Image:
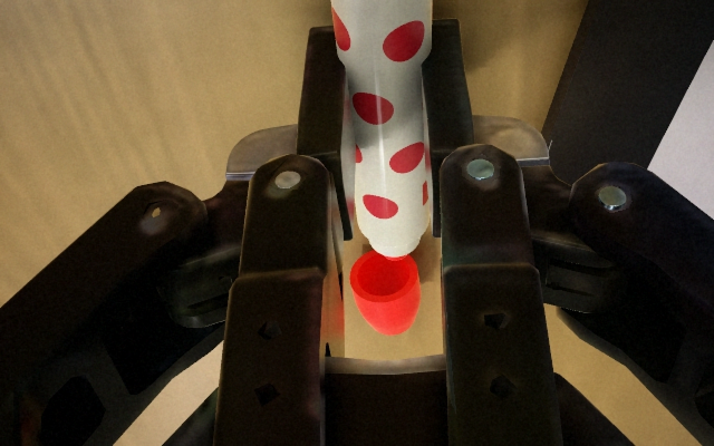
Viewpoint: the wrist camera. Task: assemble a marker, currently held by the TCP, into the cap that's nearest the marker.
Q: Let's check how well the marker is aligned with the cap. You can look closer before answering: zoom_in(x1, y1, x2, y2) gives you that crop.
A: zoom_in(240, 100, 510, 370)
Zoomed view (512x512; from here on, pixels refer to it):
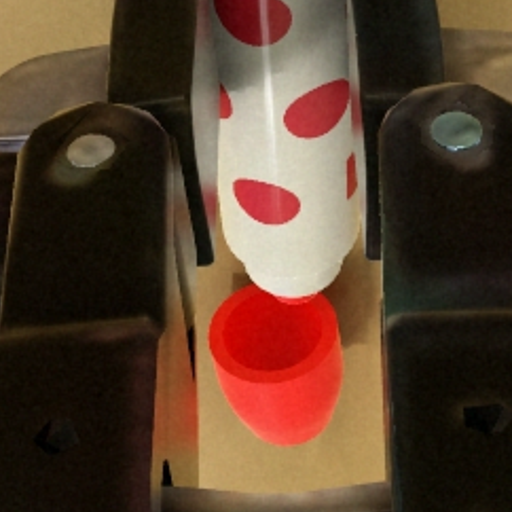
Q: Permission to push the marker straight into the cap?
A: No. Swing the marker's rear end 4° left and 7° away from the camera, pivoting on its leading end. Shift the marker 4 mm left and 1 mm toward the camera. Then push it straight in.
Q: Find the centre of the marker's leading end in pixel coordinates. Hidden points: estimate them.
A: (295, 287)
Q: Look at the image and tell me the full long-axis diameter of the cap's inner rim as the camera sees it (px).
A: 101
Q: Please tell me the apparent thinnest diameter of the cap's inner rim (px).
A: 79
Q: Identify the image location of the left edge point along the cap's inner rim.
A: (222, 340)
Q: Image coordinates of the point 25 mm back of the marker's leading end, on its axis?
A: (288, 173)
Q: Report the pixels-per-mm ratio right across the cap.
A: 7.5
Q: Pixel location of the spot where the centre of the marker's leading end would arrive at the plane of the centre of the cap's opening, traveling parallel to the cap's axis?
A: (300, 318)
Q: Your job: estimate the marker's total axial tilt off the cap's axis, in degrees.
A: 8
